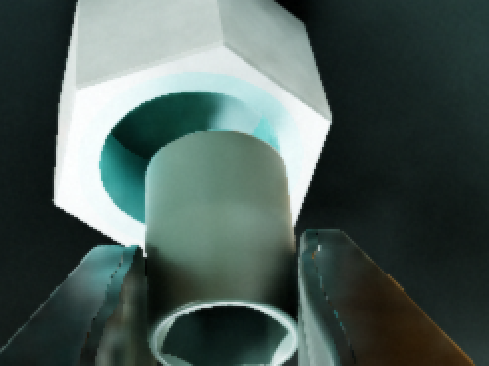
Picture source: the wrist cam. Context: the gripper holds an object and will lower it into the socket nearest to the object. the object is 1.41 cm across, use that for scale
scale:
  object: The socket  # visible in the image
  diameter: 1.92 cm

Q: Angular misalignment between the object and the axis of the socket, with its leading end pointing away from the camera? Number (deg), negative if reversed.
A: -9
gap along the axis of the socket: 4.9 mm
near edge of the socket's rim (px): [181, 91]
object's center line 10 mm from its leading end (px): [220, 257]
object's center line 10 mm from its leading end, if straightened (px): [226, 245]
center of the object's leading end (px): [216, 173]
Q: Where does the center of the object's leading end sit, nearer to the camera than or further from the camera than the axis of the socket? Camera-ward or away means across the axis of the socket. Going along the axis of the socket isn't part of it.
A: nearer
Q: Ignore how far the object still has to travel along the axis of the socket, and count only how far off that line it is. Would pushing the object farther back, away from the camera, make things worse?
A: No
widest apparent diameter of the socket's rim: 182 px
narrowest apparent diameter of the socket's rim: 140 px
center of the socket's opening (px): [191, 164]
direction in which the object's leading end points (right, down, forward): [-0.03, -0.68, 0.73]
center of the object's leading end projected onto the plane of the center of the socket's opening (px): [212, 142]
